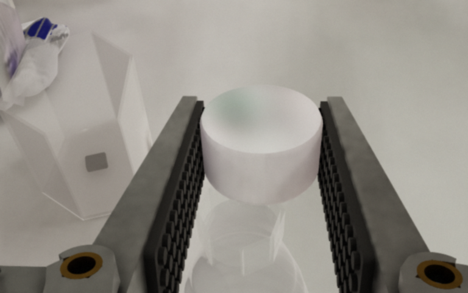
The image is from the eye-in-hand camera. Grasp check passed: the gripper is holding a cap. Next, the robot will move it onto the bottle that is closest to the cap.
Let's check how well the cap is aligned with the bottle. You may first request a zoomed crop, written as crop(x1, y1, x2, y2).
crop(170, 63, 400, 293)
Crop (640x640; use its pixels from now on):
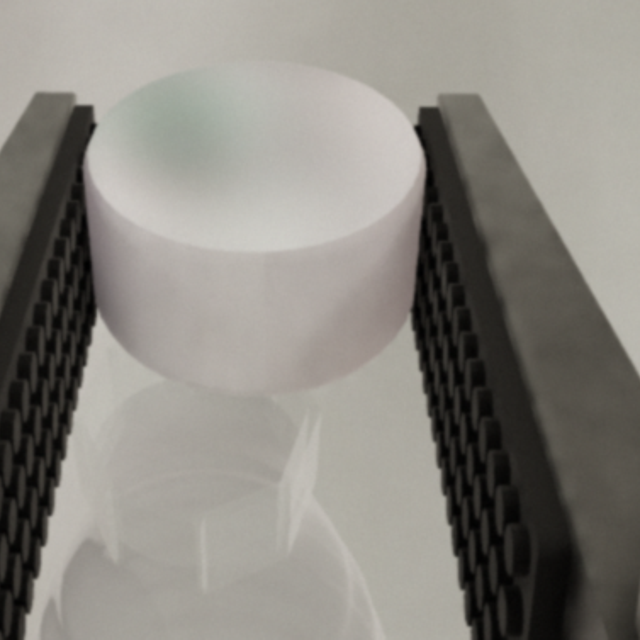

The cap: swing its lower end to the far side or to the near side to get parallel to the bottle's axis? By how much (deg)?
10 deg to the far side

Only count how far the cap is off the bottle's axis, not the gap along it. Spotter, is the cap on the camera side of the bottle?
No

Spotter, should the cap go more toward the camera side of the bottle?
Yes

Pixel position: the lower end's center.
(253, 292)

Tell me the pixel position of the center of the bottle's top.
(194, 415)

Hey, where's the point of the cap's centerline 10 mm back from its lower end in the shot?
(253, 217)

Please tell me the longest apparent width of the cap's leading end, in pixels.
313

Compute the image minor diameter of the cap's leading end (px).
203

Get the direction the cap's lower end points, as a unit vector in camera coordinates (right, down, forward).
[0.03, 0.79, 0.62]

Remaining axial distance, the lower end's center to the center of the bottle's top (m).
0.016 m

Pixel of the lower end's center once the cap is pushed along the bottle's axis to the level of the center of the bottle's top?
(251, 381)
